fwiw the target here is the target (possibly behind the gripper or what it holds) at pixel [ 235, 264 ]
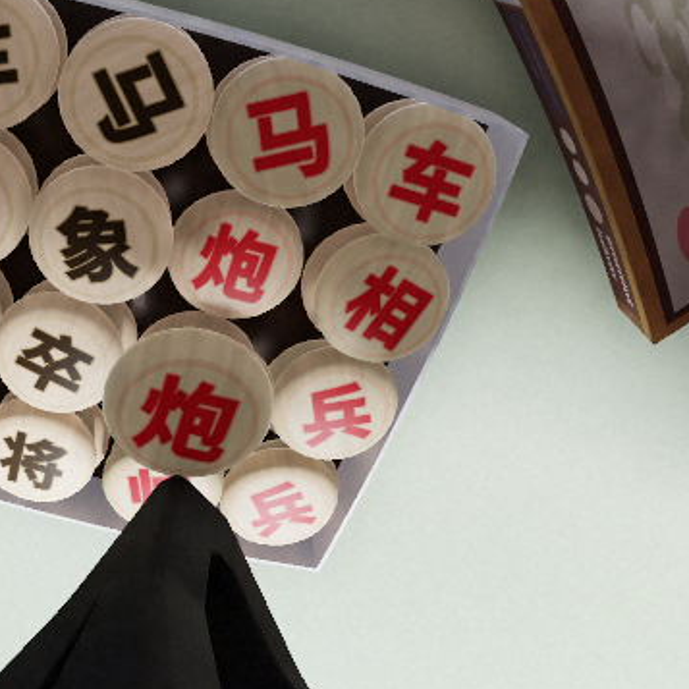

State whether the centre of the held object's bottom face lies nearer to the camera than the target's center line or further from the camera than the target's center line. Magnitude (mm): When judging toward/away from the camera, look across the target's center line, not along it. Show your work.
Leading end at (188, 391), target at (235, 264)
Gap along the axis ≈ 29.6 mm
Pushed straight on, it lands at (193, 306)
Its miss has a component of 42.0 px further from the camera
Scale that way ≈ 4.63 px/mm
Offset = 42.0 / 4.63 = 9.1 mm
Answer: Further, 9.1 mm
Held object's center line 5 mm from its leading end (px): (187, 408)
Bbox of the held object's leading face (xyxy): [111, 323, 266, 451]
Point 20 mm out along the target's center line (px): (239, 313)
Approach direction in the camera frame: [0.02, -0.39, 0.92]
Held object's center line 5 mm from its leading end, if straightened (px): (187, 409)
